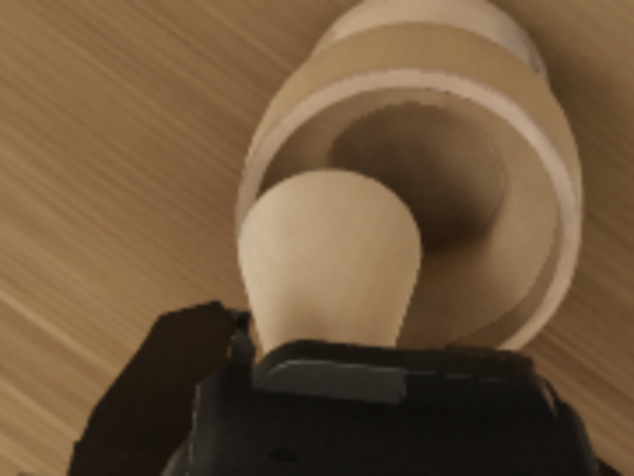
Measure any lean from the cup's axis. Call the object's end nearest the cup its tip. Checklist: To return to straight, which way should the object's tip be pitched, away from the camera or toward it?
The tip should be pitched 4° away from the camera.

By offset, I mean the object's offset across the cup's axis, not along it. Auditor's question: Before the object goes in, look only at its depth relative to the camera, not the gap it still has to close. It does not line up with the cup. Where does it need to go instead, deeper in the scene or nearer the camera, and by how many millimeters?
Nearer the camera, 3.1 mm

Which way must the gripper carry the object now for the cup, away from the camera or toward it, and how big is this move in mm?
Toward the camera, 3.1 mm.

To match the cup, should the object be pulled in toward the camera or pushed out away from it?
Pulled in

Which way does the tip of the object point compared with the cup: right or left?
Left

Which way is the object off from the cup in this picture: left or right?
left
